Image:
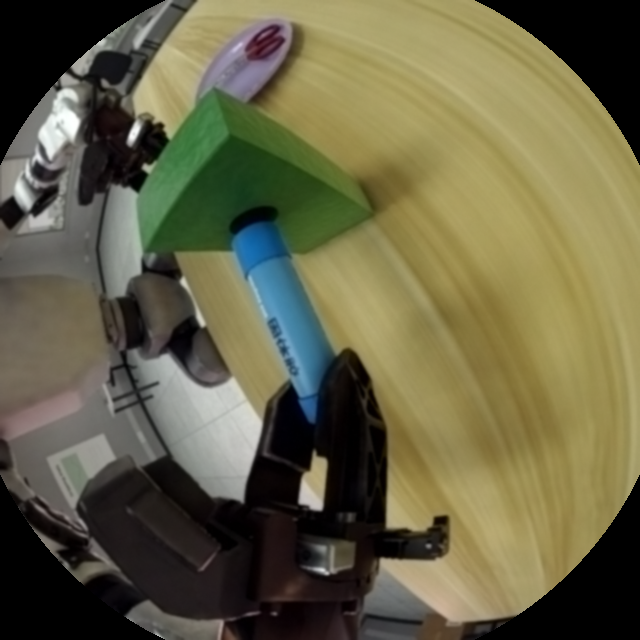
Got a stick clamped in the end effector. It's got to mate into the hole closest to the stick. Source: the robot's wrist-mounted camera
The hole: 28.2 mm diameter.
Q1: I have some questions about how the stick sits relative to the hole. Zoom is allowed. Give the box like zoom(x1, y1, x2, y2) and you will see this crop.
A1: zoom(110, 160, 370, 420)
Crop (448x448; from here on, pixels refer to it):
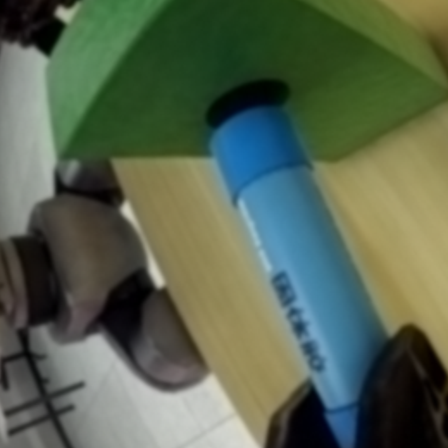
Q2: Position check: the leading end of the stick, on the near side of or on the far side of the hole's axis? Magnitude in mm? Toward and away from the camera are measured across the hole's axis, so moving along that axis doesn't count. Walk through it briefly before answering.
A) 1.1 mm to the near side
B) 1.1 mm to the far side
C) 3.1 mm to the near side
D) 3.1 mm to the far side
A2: Leading end at [249, 132], hole at [248, 105]
Gap along the axis ≈ 7.5 mm
Pushed straight in, it lands at [242, 112]
Its miss has a component of 4.4 px to the far side
Scale that way ≈ 1.42 px/mm
Offset = 4.4 / 1.42 = 3.1 mm
=> D
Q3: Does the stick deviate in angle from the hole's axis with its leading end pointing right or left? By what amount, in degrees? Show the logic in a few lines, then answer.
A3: Leading end at [249, 132]
50 mm back along its center line: [313, 278]
If it were straight, that would be at [307, 282]
The difference has a component of 7.6 px right
At about 3.5 px/mm, that's 7.6 / 3.5 = 2.2 mm
Its tail end leans asin(2.2 / 50) = 3° that way, so its leading end points left
=> 3 deg left
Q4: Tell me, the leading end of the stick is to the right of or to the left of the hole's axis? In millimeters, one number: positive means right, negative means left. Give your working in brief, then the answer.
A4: Leading end at [249, 132], hole at [248, 105]
Gap along the axis ≈ 7.5 mm
Pushed straight in, it lands at [242, 112]
Its miss has a component of 7.4 px left
Scale that way ≈ 3.2 px/mm
Offset = 7.4 / 3.2 = 2.3 mm
=> -2.3
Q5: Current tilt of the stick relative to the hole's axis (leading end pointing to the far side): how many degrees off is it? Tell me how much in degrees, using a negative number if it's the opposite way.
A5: +6
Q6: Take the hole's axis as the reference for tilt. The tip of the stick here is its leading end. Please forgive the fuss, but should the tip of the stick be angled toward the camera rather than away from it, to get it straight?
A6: Yes
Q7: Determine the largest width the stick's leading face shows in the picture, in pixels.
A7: 85
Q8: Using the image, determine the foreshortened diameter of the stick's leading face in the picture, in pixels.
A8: 41
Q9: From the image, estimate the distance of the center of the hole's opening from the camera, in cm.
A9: 13.5 cm
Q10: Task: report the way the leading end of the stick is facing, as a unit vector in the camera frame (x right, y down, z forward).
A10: [-0.42, -0.90, 0.11]
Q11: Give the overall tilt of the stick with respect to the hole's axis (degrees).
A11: 7
